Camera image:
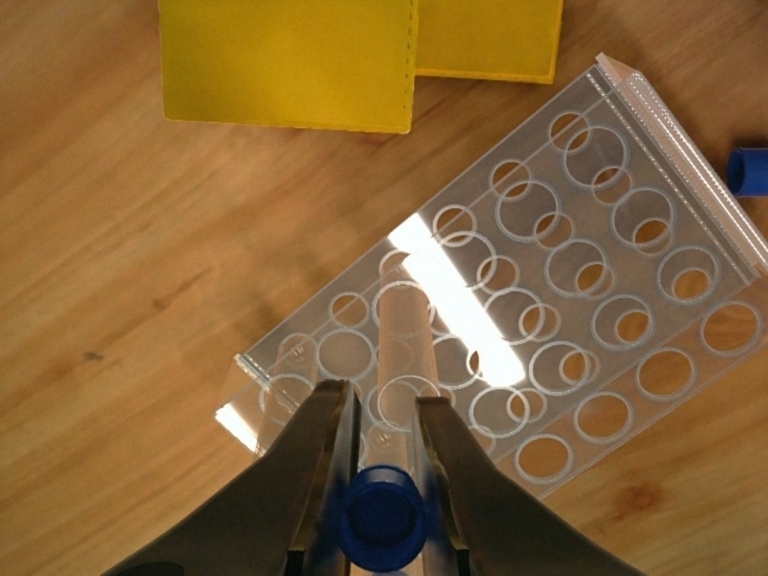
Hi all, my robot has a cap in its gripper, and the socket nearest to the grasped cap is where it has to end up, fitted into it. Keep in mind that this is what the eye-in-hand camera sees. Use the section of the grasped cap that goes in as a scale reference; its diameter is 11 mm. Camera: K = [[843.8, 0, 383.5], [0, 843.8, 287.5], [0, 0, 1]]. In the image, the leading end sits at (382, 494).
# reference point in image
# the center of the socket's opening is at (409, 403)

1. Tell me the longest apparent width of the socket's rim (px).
60 px
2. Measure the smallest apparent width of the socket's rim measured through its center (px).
52 px
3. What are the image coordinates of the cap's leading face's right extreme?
(417, 494)
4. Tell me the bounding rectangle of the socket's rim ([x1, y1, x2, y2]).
[379, 377, 439, 429]
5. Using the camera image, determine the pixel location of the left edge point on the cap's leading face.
(348, 495)
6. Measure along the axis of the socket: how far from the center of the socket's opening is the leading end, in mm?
28.3 mm
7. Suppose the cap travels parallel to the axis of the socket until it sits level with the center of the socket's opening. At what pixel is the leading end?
(383, 404)
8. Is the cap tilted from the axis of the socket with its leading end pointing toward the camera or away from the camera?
away
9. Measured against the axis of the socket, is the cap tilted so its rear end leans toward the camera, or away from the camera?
toward
